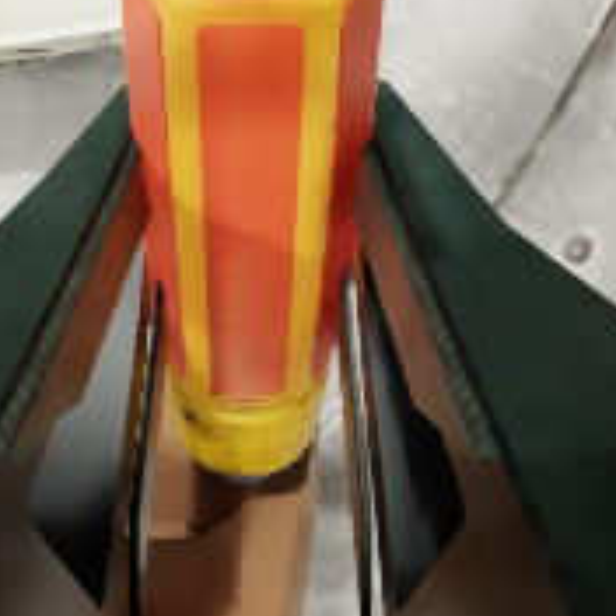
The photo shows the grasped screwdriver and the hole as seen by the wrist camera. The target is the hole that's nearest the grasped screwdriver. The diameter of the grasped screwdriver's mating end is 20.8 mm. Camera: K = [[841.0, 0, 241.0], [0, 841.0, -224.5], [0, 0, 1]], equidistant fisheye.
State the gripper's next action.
Tilt the grasped screwdriver's rear end 24° away from the camera, pivoting on its leading end. Move the grasped screwdriver 13.0 mm left and 2.7 mm toward the camera. Then slide it straight in.

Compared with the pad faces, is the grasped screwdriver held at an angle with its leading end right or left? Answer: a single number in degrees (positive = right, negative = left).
-1
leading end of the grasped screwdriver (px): (246, 459)
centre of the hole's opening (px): (163, 483)
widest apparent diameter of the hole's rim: 173 px
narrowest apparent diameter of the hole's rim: 102 px
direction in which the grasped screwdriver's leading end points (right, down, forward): [0.00, 0.96, 0.29]
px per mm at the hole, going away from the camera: 3.8
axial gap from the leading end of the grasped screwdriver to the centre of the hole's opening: 2.8 mm
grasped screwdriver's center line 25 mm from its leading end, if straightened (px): (245, 335)
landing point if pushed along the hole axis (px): (246, 471)
